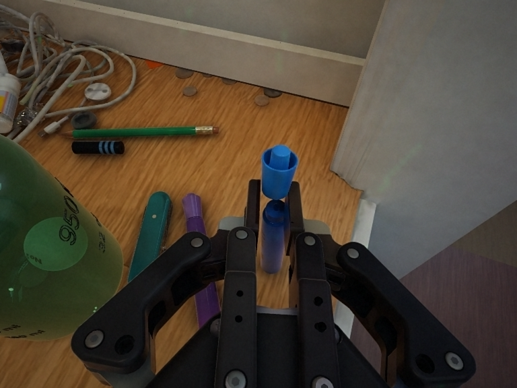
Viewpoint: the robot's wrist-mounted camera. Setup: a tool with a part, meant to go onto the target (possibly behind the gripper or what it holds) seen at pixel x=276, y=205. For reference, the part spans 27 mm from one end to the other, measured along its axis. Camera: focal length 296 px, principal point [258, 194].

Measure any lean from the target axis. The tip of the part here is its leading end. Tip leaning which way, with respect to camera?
Toward the camera.

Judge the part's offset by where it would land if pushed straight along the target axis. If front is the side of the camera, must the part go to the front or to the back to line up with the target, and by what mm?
To the front, 1.9 mm.

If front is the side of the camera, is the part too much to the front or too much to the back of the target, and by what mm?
Too much to the back, 1.9 mm.

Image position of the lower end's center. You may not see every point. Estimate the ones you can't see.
[274, 190]

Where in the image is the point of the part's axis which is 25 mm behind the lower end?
[280, 154]

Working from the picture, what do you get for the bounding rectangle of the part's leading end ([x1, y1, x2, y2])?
[261, 180, 288, 200]

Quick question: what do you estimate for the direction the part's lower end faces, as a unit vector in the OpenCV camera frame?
[-0.07, 0.67, 0.73]

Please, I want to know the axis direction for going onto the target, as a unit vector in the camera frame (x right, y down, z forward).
[0.00, 0.52, 0.85]

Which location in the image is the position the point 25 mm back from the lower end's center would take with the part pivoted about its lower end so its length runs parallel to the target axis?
[277, 161]
